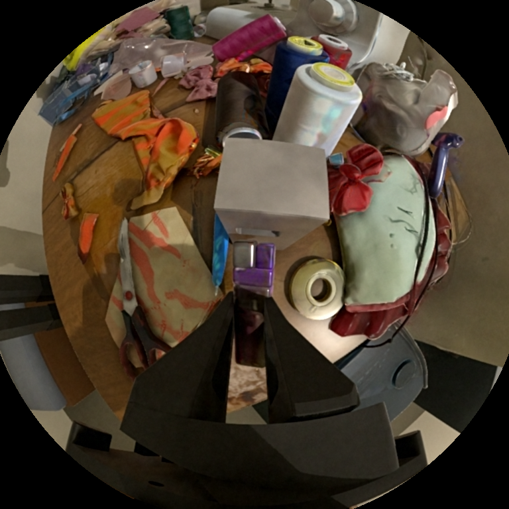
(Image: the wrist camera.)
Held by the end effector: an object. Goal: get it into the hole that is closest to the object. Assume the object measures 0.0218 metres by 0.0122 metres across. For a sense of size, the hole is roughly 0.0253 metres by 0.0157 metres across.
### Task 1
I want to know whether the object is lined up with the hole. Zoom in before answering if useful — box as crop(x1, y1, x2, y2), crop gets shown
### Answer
crop(180, 200, 380, 400)
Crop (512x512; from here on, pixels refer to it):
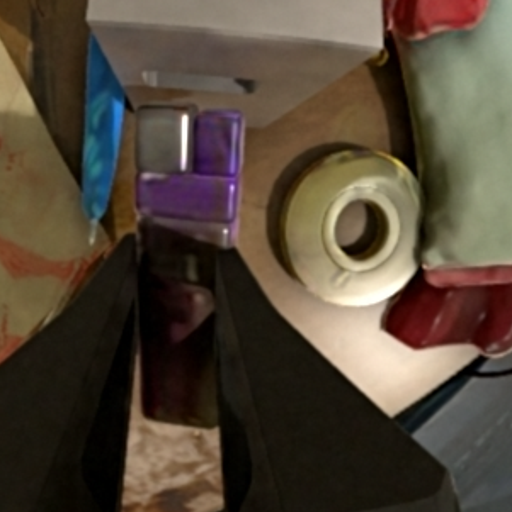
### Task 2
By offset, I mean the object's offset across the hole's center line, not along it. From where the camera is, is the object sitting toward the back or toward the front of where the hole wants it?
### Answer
front
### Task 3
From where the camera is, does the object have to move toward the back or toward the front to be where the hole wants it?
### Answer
back
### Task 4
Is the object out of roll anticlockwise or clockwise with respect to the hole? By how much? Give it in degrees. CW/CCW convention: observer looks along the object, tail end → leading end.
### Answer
anticlockwise, 12 degrees
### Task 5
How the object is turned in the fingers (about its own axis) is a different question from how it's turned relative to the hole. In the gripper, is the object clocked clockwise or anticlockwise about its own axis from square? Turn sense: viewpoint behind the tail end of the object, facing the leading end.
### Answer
anticlockwise
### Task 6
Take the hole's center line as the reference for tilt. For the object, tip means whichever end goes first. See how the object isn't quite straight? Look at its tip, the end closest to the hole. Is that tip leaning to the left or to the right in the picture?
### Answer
Left
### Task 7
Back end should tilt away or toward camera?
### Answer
toward
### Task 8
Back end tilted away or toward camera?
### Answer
away
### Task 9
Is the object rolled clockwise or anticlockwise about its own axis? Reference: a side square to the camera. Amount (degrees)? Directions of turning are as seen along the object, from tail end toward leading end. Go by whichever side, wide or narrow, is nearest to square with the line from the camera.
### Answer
anticlockwise, 11 degrees
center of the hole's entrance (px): [201, 83]
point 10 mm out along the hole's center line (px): [197, 128]
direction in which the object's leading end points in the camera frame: [0.03, -0.99, -0.17]
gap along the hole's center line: 5.8 mm
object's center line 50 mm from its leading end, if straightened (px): [171, 340]
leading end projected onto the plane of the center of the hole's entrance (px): [192, 77]
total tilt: 16 degrees
